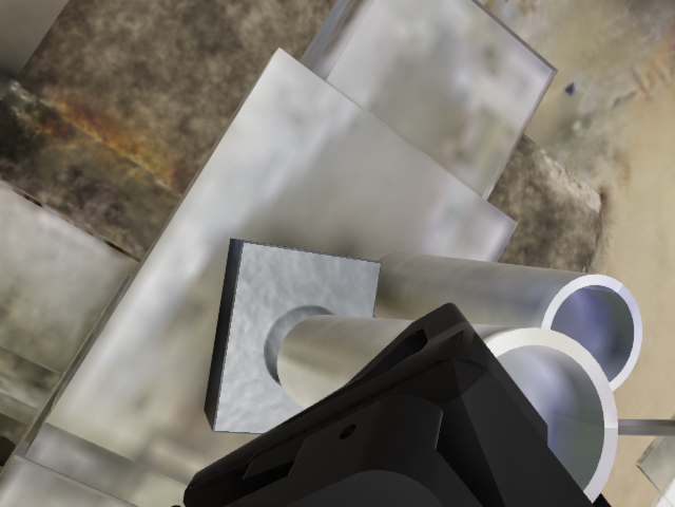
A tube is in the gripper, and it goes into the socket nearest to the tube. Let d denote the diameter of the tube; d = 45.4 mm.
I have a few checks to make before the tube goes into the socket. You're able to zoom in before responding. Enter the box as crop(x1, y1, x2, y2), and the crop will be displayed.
crop(210, 280, 370, 440)
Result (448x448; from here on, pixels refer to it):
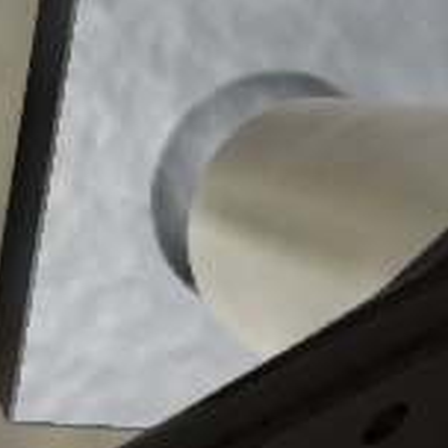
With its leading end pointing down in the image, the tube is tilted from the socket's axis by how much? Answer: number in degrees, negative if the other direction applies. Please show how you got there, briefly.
Leading end at x=317, y=230
30 mm back along its center line: x=372, y=248
If it were straight, that would be at x=376, y=273
The difference has a component of 24.7 px up in the image
At about 6.38 px/mm, that's 24.7 / 6.38 = 3.9 mm
Its tail end leans asin(3.9 / 30) = 7° that way, so its leading end points down in the image
Answer: +7
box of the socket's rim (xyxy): [150, 69, 388, 315]
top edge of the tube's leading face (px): x=312, y=97
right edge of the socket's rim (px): x=388, y=184
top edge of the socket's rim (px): x=271, y=69
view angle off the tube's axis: 17°
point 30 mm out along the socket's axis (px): x=320, y=227
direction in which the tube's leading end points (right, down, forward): [-0.31, 0.08, 0.95]
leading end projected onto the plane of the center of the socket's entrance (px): x=270, y=196
